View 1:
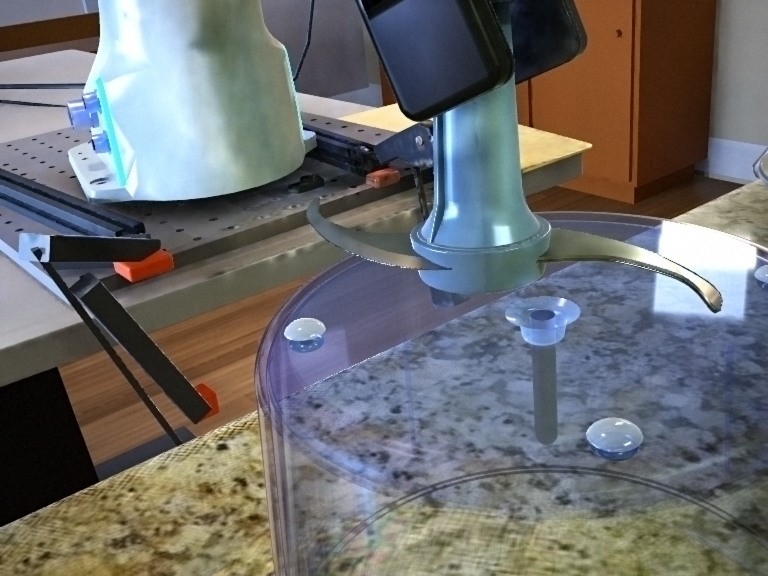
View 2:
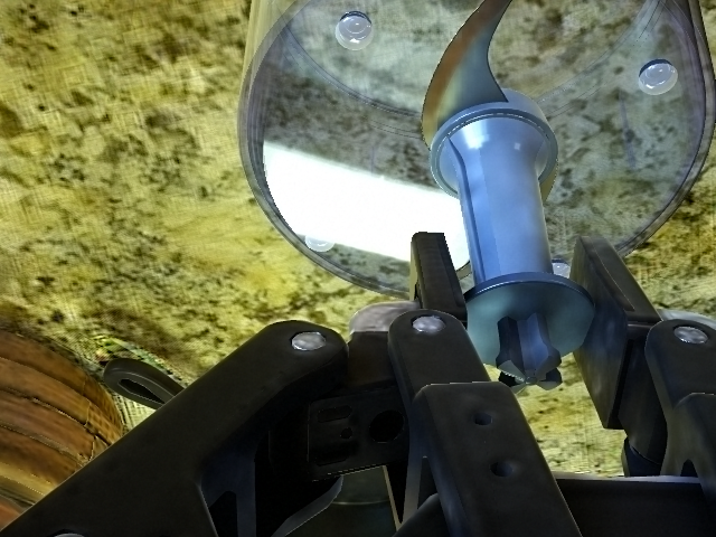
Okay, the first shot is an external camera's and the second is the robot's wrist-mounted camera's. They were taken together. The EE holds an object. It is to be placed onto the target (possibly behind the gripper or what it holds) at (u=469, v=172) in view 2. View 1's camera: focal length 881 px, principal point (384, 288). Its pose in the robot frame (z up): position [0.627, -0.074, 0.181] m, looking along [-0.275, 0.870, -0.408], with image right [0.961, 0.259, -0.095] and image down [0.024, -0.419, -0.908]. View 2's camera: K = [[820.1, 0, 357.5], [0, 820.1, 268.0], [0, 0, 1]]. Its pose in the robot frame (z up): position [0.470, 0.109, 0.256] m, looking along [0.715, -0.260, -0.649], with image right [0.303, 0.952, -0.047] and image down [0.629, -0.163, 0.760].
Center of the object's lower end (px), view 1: (481, 271)
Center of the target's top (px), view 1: (545, 301)
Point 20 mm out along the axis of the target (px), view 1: (543, 206)
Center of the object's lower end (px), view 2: (488, 132)
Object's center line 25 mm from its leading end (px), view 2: (501, 207)
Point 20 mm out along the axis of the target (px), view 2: (473, 231)
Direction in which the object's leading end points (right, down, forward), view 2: [0.00, -0.75, 0.66]
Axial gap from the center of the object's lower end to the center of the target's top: 3 mm
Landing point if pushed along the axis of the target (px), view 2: (488, 124)
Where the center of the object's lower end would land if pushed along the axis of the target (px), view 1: (482, 284)
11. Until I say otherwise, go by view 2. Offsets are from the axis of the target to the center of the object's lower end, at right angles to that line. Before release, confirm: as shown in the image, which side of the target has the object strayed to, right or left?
Right
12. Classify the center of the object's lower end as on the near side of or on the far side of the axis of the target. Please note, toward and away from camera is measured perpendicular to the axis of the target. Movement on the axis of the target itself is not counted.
Near side
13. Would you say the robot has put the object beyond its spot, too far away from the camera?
No
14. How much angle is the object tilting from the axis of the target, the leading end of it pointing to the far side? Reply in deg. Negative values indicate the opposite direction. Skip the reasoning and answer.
0
